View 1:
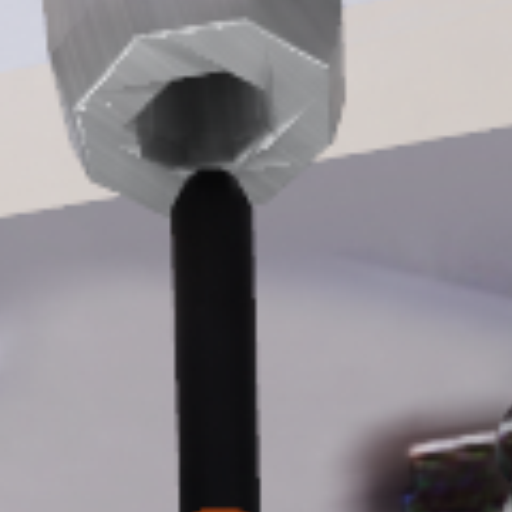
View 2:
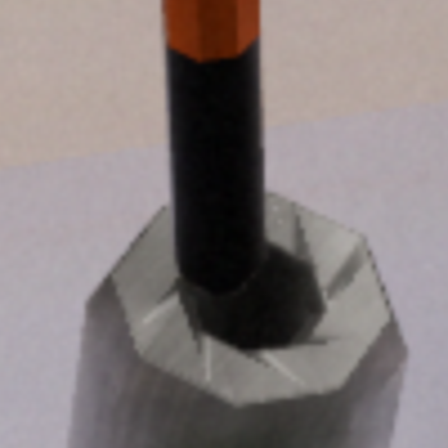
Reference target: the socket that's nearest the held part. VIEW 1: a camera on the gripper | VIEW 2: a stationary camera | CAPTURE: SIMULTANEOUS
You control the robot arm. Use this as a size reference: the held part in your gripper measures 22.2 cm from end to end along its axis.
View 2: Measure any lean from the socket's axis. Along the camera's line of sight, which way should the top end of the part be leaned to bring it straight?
Toward the camera
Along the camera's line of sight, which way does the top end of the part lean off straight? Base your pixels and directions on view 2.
Away from the camera
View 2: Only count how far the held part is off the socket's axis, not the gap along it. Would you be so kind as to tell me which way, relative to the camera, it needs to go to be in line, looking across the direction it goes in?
Away from the camera
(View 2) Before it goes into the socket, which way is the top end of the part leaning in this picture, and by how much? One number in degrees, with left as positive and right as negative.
8°
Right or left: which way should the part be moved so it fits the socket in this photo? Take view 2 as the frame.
right
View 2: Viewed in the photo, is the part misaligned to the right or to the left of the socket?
Left
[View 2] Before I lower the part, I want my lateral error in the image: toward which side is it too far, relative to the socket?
The left.
